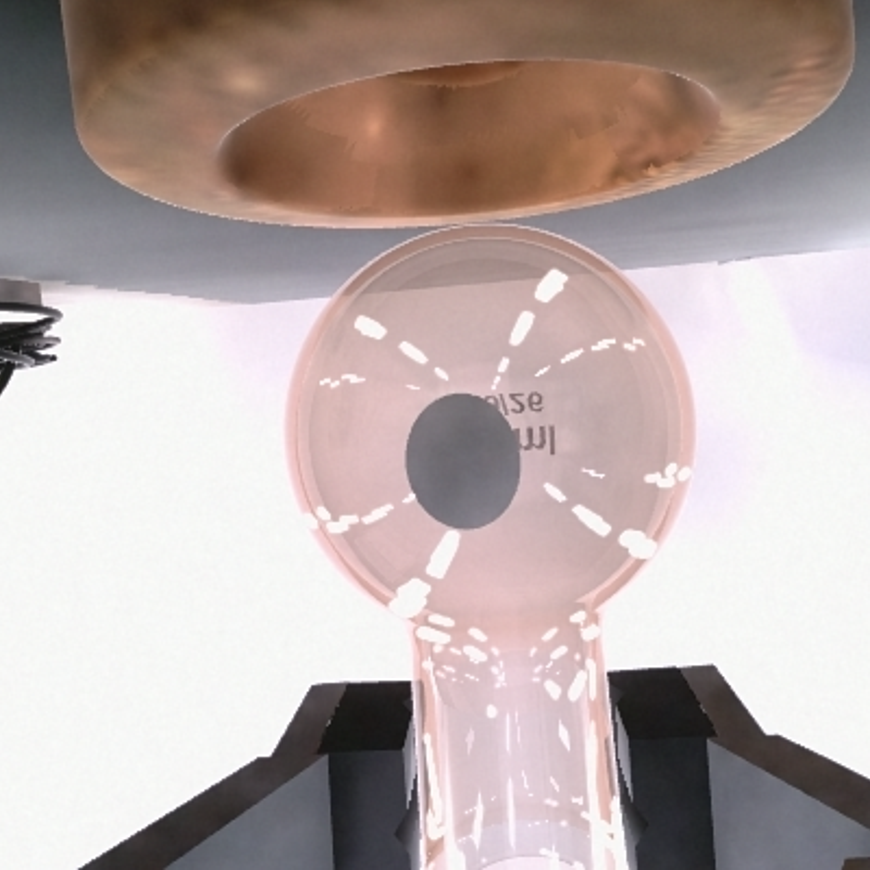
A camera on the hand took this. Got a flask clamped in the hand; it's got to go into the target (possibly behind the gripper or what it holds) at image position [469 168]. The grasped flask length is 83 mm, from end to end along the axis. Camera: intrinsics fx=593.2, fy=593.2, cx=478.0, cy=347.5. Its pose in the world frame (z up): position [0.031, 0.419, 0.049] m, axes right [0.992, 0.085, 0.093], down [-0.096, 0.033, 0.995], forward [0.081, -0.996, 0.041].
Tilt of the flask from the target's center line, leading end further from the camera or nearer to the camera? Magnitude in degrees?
further, 10°

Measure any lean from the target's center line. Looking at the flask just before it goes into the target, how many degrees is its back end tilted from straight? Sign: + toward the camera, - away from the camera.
+10°

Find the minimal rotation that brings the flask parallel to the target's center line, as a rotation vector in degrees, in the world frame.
[10, 2, 0]

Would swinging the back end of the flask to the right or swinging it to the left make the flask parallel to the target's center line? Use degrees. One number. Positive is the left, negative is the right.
-1

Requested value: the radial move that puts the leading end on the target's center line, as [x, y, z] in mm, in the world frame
[-0.4, 7.7, 0.0]

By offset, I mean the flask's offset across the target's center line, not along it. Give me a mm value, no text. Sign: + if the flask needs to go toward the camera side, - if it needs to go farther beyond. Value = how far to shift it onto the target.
8

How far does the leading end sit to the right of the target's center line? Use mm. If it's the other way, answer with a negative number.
0

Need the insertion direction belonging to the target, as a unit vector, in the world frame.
[0.00, 0.00, -1.00]

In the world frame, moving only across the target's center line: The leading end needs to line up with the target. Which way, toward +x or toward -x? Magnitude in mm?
0 mm
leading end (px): (473, 234)
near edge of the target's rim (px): (460, 68)
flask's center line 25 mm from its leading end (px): (488, 421)
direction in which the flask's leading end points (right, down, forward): [-0.08, -0.99, 0.13]
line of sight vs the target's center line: 76°
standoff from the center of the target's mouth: 7 mm
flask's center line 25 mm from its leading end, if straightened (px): (490, 418)
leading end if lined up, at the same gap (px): (474, 224)
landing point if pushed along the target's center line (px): (468, 184)
